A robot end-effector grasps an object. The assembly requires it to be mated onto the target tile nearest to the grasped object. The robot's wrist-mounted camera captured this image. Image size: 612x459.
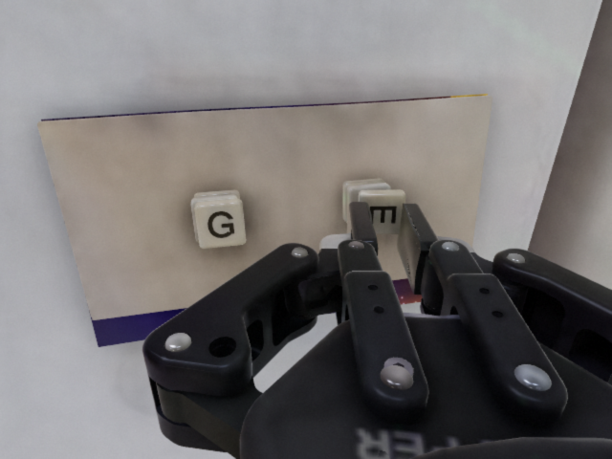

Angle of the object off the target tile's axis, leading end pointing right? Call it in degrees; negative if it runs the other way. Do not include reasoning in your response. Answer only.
13
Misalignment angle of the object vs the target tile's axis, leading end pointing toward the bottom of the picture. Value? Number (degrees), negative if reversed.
-5
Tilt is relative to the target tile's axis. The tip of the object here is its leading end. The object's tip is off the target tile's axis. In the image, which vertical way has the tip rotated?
Up
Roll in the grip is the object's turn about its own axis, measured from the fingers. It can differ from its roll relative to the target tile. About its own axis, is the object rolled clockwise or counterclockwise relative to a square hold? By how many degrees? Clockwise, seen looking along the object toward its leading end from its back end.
2° counterclockwise
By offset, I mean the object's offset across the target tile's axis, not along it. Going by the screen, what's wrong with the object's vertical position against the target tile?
It's high
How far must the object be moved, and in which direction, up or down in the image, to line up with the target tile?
1 mm down
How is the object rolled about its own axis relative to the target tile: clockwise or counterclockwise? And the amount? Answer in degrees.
0°
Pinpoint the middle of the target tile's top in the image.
x=370, y=207
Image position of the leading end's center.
x=380, y=210
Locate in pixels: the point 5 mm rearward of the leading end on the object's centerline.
x=381, y=215
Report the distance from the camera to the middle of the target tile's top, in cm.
18.3 cm
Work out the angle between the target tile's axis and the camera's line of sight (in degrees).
27
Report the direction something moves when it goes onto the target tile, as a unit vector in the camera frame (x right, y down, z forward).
[-0.19, -0.35, 0.92]
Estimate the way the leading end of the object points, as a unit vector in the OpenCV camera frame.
[0.04, -0.44, 0.90]
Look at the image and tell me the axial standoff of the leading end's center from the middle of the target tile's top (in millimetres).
7
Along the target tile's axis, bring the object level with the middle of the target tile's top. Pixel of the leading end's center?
x=374, y=205
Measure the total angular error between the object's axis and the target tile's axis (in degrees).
14
